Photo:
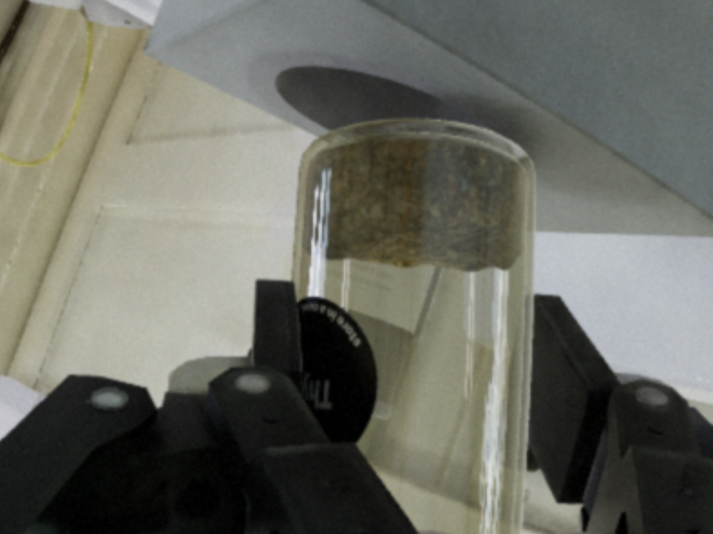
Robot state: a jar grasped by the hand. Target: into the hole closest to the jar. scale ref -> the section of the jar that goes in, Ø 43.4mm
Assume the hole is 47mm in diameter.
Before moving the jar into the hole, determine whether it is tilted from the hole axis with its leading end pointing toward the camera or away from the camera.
Away

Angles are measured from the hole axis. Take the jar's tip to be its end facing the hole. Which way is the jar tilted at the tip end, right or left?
Left

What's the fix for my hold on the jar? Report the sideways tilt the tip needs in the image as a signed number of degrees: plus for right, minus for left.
15.0°

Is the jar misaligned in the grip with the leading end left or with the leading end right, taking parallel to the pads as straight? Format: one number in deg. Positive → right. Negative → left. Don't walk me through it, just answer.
1.2

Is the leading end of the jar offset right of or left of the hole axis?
Right

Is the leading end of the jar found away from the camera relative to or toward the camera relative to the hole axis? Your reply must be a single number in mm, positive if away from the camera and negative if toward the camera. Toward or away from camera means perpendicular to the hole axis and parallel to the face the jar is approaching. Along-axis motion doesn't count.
-10

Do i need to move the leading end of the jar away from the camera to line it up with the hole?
Yes
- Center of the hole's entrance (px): (388, 120)
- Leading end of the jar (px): (418, 149)
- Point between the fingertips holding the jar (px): (401, 332)
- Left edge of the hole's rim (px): (274, 84)
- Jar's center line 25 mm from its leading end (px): (412, 283)
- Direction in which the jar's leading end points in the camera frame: [0.07, -0.98, 0.16]
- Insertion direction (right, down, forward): [0.33, -0.94, 0.11]
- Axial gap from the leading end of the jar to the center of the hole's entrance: 6 mm
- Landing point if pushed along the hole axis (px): (428, 117)
